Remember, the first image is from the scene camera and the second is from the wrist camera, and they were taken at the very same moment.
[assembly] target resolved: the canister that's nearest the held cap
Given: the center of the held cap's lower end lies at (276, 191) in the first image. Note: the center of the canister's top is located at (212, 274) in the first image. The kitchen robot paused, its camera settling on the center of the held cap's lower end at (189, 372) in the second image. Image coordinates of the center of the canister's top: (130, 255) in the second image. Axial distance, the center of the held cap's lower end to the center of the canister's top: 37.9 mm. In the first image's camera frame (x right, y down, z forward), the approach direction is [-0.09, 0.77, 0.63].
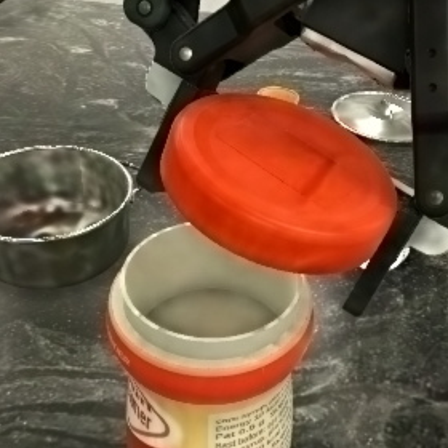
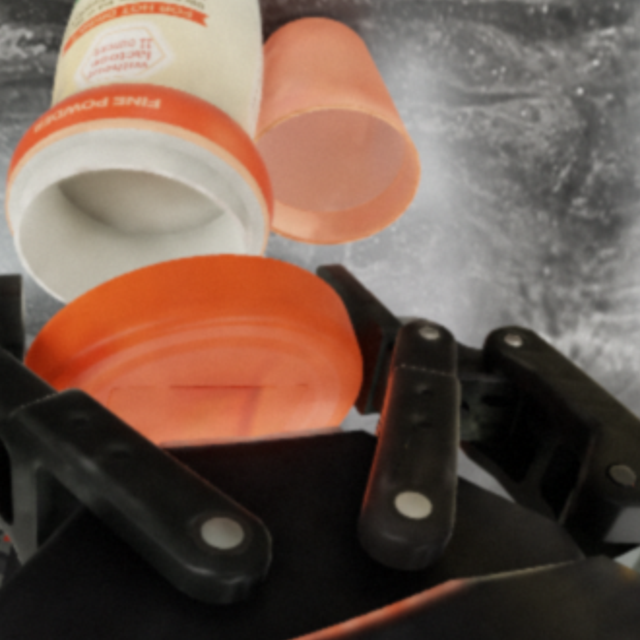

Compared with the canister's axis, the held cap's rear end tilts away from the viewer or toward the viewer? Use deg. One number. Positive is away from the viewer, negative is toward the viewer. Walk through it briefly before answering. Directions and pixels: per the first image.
Leading end at (276, 191)
10 mm back along its center line: (287, 165)
If it were straight, that would be at (278, 163)
The difference has a component of 0.5 px toward the viewer
At about 1.7 px/mm, that's 0.5 / 1.7 = 0.3 mm
Its rear end leans asin(0.3 / 10) = 2° that way, so its leading end points away from the viewer
Final answer: -2
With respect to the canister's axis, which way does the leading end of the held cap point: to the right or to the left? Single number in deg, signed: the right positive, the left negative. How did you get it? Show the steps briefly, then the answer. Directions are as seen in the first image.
Leading end at (276, 191)
10 mm back along its center line: (287, 165)
If it were straight, that would be at (278, 163)
The difference has a component of 8.4 px to the right
At about 3.25 px/mm, that's 8.4 / 3.25 = 2.6 mm
Its rear end leans asin(2.6 / 10) = 15° that way, so its leading end points to the left
Final answer: -15
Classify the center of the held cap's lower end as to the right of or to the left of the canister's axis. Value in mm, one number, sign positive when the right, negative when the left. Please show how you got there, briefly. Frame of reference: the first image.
Leading end at (276, 191), canister at (212, 274)
Gap along the axis ≈ 37.9 mm
Pushed straight on, it lands at (268, 279)
Its miss has a component of 55.3 px to the right
Scale that way ≈ 2.81 px/mm
Offset = 55.3 / 2.81 = 19.7 mm
Final answer: 19.7
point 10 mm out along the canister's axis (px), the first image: (213, 252)
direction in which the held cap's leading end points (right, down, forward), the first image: [-0.34, 0.71, 0.62]
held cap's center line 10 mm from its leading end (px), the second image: (196, 410)
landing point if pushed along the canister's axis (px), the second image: (201, 246)
